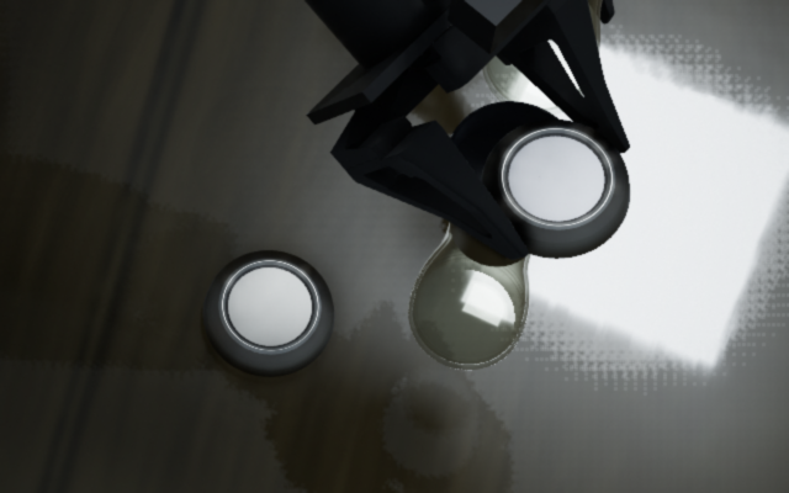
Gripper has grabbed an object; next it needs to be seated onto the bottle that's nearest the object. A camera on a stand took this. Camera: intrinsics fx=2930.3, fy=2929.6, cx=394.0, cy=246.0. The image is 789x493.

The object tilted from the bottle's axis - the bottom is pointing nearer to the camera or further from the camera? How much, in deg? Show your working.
Bottom at [554, 191]
10 mm back along its center line: [556, 180]
If it were straight, that would be at [558, 182]
The difference has a component of 1.2 px further from the camera
At about 2.16 px/mm, that's 1.2 / 2.16 = 0.6 mm
Its back end leans asin(0.6 / 10) = 3° that way, so its bottom points nearer to the camera
Final answer: nearer, 3 deg

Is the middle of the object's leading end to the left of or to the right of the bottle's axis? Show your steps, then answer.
Bottom at [554, 191], bottle at [514, 163]
Gap along the axis ≈ 5.5 mm
Pushed straight on, it lands at [553, 196]
Its miss has a component of 47.4 px to the right
Scale that way ≈ 2.34 px/mm
Offset = 47.4 / 2.34 = 20.3 mm
Final answer: right

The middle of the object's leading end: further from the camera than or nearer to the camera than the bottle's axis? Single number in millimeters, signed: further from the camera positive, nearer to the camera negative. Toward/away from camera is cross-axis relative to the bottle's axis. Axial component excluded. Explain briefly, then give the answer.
Bottom at [554, 191], bottle at [514, 163]
Gap along the axis ≈ 5.5 mm
Pushed straight on, it lands at [553, 196]
Its miss has a component of 18.9 px nearer to the camera
Scale that way ≈ 2.14 px/mm
Offset = 18.9 / 2.14 = 8.8 mm
Final answer: -8.8

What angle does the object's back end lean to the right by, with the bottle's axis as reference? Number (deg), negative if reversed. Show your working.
Bottom at [554, 191]
10 mm back along its center line: [556, 180]
If it were straight, that would be at [558, 182]
The difference has a component of 2.3 px to the left
At about 2.37 px/mm, that's 2.3 / 2.37 = 1.0 mm
Its back end leans asin(1.0 / 10) = 6° that way, so its bottom points to the right
Final answer: -6
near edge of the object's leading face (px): [533, 255]
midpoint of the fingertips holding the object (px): [571, 203]
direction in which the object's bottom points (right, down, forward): [-0.01, 0.44, 0.90]
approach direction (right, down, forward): [-0.09, 0.37, 0.93]
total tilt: 6 deg
